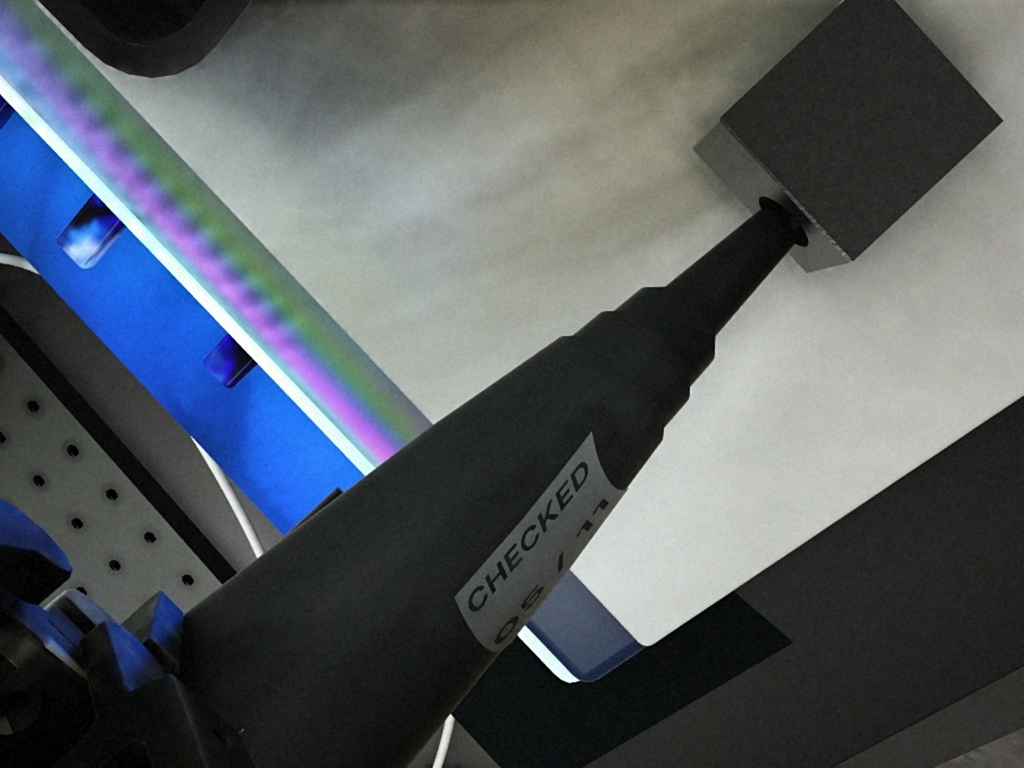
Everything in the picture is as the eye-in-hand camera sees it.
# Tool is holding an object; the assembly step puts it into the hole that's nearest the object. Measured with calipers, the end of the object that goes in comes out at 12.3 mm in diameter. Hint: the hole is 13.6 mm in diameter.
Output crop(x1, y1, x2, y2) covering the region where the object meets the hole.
crop(620, 160, 820, 360)
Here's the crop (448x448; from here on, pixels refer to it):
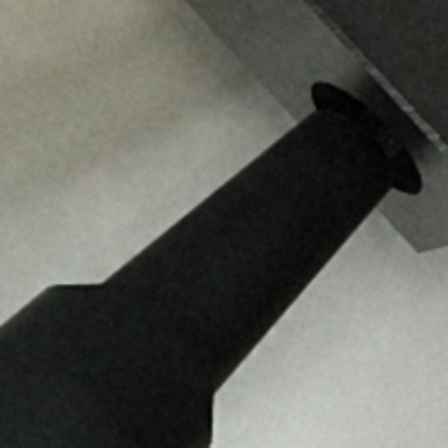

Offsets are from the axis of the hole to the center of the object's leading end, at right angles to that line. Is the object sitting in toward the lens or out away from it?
out

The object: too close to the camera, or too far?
Too far

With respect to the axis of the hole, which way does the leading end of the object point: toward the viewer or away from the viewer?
Away
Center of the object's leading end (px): (349, 152)
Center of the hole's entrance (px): (365, 138)
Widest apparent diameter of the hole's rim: 152 px
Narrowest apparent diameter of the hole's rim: 46 px
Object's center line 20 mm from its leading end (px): (199, 297)
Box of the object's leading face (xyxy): [304, 107, 394, 196]
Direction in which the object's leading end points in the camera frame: [0.72, -0.67, 0.19]
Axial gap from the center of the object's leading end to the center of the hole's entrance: 0.14 cm
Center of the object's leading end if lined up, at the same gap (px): (354, 149)
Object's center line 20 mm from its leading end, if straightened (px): (186, 305)
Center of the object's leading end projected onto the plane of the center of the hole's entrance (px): (360, 142)
